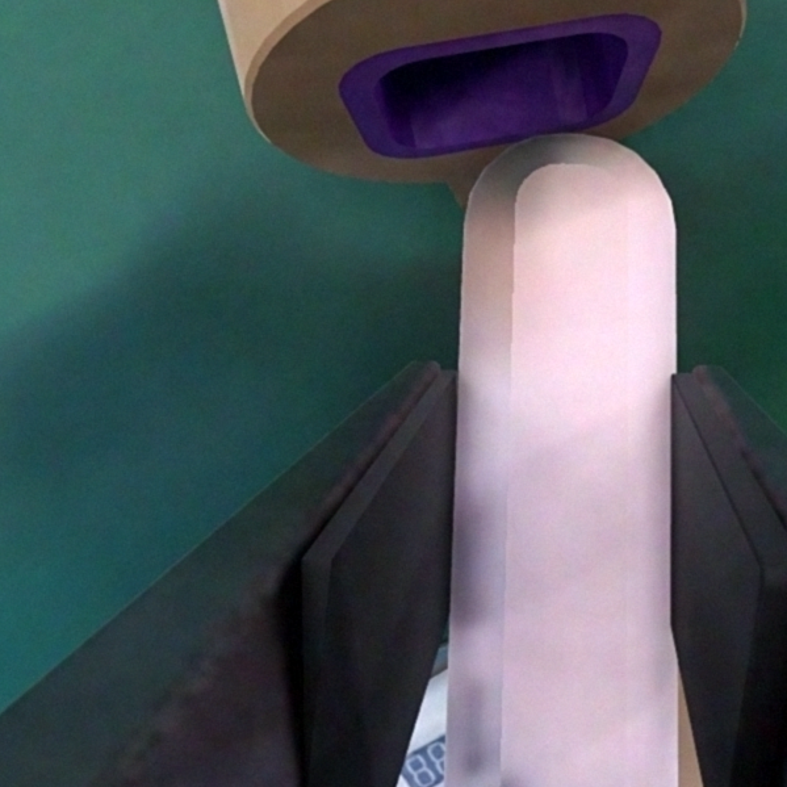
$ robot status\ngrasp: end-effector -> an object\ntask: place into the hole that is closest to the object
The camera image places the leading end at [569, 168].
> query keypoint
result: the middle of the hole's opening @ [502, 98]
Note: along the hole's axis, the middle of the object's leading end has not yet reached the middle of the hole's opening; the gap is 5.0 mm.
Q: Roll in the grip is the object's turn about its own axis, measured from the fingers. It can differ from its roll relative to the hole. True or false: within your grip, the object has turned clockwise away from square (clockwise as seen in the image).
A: True
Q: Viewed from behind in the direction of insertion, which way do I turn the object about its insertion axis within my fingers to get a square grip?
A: Anticlockwise
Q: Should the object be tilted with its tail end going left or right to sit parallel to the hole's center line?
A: Right
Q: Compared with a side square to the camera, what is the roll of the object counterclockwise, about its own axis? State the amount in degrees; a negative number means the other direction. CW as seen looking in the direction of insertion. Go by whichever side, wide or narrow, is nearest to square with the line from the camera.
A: -2
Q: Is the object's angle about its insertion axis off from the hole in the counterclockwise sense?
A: Yes.
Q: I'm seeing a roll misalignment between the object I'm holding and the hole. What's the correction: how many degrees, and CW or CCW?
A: 2° CW
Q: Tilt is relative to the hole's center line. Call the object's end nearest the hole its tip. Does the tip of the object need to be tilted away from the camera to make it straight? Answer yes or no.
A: no
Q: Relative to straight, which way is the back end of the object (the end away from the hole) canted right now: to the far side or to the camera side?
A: Camera side
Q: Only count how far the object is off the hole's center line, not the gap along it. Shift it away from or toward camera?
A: Toward
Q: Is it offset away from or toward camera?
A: Away
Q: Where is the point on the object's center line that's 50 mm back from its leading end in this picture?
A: [564, 491]
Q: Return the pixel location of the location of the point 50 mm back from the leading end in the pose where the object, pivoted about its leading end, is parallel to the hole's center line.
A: [628, 485]
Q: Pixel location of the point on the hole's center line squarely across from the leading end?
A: [511, 139]
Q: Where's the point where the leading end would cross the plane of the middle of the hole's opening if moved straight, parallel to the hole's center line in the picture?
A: [563, 133]
